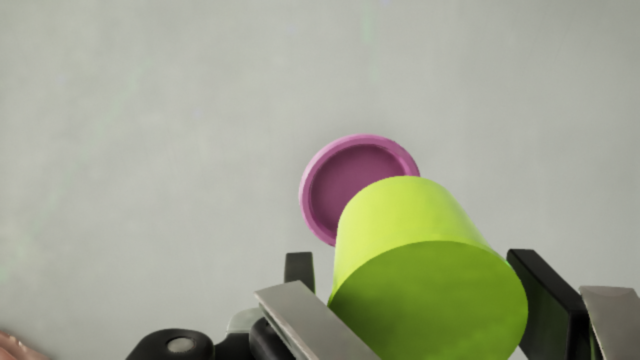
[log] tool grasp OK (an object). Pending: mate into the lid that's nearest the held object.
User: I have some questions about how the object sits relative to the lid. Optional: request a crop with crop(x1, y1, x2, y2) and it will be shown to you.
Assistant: crop(170, 20, 510, 360)
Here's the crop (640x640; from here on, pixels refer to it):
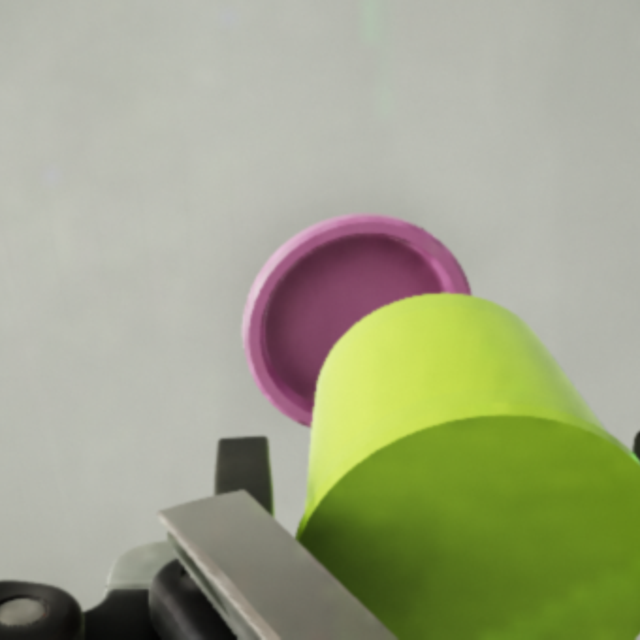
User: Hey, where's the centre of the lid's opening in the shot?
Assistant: (360,327)
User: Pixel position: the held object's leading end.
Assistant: (432,391)
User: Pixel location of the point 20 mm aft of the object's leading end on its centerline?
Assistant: (456,457)
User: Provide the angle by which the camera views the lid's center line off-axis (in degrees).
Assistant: 19°
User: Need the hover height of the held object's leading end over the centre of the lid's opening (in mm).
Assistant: 66.1 mm
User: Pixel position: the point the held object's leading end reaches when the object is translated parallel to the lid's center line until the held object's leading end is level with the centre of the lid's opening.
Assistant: (354,296)
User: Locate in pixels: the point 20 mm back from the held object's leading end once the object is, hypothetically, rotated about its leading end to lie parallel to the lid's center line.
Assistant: (468,434)
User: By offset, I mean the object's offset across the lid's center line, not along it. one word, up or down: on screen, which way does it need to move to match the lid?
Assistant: down
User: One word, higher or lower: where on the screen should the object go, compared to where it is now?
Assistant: lower
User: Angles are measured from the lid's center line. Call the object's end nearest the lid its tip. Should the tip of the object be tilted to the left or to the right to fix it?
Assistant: The tip should be tilted to the left.
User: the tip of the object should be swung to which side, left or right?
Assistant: left
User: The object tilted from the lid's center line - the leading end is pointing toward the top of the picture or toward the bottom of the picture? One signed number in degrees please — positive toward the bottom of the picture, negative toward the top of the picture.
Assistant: -10
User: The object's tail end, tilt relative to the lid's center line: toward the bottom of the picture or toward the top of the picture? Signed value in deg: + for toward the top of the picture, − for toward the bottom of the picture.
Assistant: -10
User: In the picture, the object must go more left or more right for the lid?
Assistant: More right
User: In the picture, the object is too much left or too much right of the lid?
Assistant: Too much left
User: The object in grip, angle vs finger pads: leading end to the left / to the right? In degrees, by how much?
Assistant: 0°
